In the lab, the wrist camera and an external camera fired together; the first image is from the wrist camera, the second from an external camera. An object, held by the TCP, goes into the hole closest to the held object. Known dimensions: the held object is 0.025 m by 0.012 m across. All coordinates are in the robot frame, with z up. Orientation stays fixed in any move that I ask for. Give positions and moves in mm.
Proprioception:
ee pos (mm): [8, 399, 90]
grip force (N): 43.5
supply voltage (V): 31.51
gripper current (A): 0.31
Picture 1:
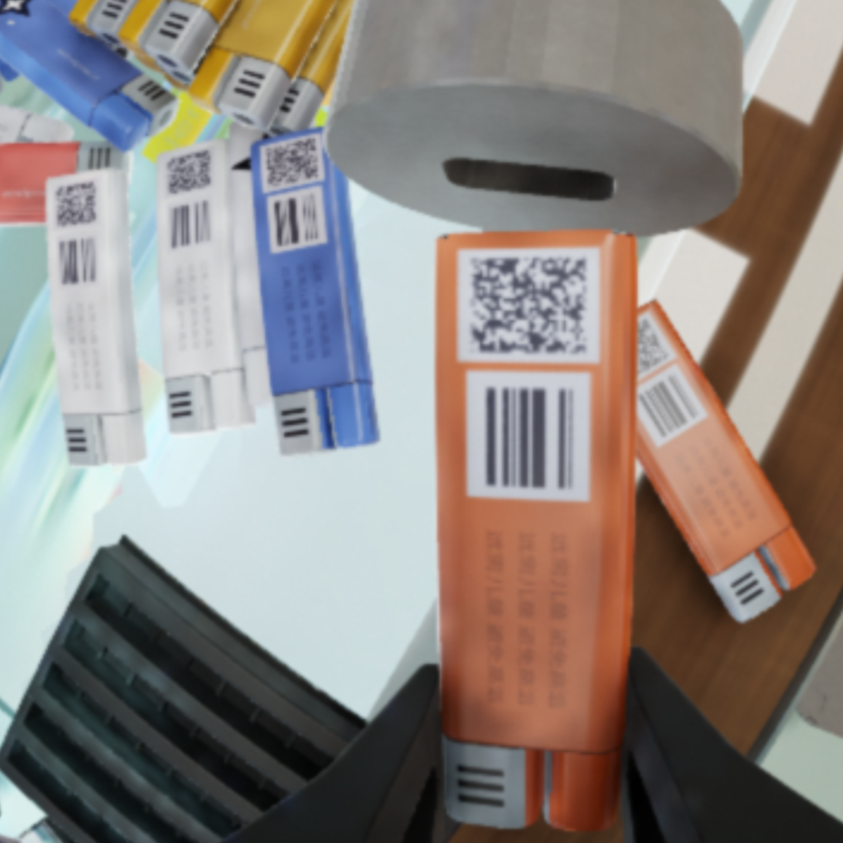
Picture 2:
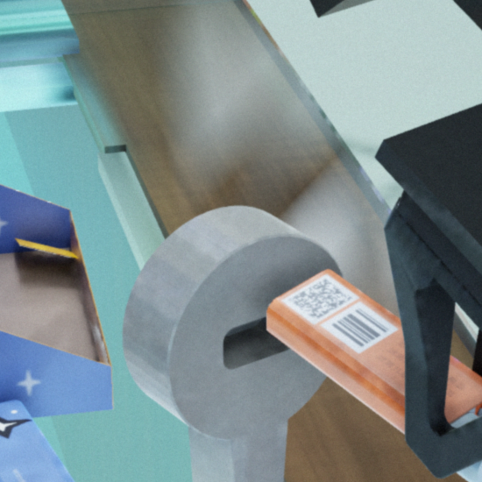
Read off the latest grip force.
43.5 N
